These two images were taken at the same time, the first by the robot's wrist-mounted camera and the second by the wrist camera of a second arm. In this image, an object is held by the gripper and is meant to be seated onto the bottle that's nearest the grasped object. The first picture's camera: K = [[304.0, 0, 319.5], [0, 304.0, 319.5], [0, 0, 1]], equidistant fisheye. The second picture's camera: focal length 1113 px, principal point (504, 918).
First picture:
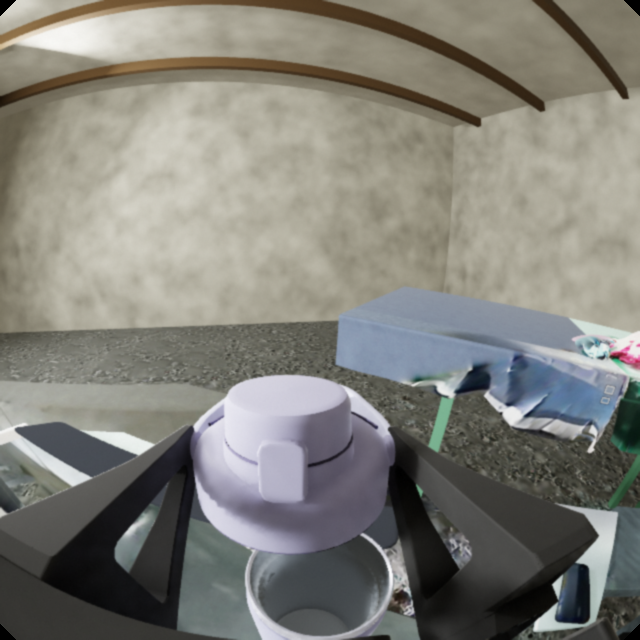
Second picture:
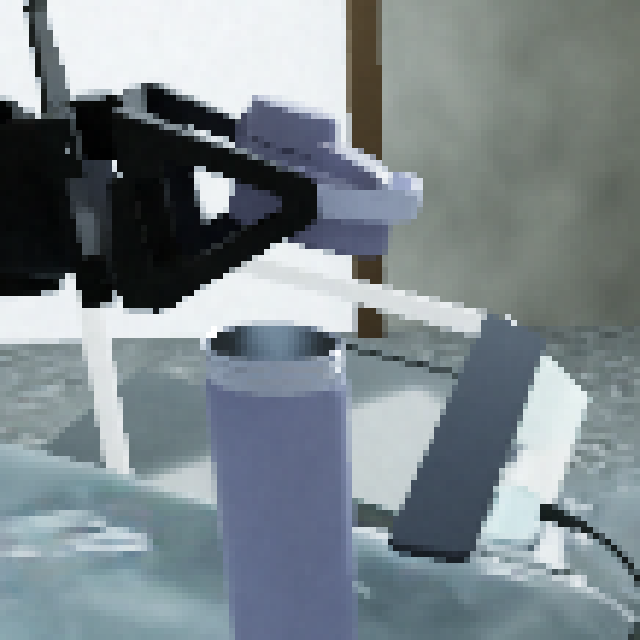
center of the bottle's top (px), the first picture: (320, 574)
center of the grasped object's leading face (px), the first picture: (292, 487)
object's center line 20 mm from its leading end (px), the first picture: (290, 443)
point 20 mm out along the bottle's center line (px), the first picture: (323, 554)
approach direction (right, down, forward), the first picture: [-0.05, 0.96, 0.28]
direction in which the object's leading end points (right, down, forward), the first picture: [-0.01, 0.99, 0.11]
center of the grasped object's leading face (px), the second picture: (309, 232)
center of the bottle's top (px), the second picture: (273, 340)
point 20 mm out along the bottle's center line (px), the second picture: (269, 291)
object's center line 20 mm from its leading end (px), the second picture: (314, 180)
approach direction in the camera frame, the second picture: [-0.06, 0.75, 0.66]
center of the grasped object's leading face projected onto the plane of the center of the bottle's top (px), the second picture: (314, 334)
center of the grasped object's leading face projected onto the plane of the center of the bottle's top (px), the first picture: (292, 542)
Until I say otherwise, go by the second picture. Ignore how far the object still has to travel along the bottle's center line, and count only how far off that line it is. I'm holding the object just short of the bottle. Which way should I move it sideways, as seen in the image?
Left.
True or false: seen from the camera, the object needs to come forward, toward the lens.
True
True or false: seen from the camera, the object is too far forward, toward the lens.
False
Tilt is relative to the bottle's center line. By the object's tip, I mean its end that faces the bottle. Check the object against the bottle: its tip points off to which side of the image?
Left
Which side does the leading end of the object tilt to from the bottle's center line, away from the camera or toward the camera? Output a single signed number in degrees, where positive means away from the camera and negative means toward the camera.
-1
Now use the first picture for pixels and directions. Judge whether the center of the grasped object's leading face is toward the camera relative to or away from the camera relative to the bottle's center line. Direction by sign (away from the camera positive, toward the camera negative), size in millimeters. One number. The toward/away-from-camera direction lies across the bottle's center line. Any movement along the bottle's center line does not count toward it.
17.3
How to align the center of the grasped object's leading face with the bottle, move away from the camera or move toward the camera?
toward
